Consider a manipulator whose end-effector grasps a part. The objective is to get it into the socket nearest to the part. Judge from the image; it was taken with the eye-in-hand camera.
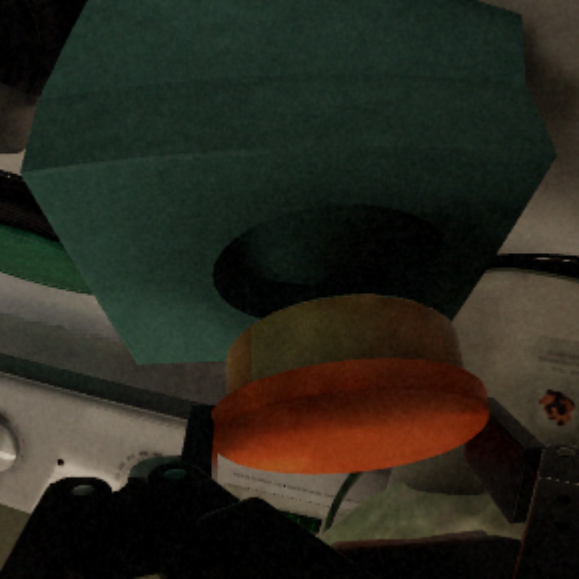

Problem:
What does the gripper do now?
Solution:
Swing the part's back end 4.5° away from the camera, pivoting on its leading end. Move the part 10.0 mm toward the camera. Then push it straight in.
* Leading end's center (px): (342, 352)
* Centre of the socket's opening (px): (333, 276)
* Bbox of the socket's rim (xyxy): [212, 204, 451, 325]
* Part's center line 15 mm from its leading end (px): (347, 399)
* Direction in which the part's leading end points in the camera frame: [-0.01, -0.90, 0.43]
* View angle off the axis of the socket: 61.3°
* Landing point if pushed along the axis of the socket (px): (336, 291)
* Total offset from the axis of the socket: 10.0 mm
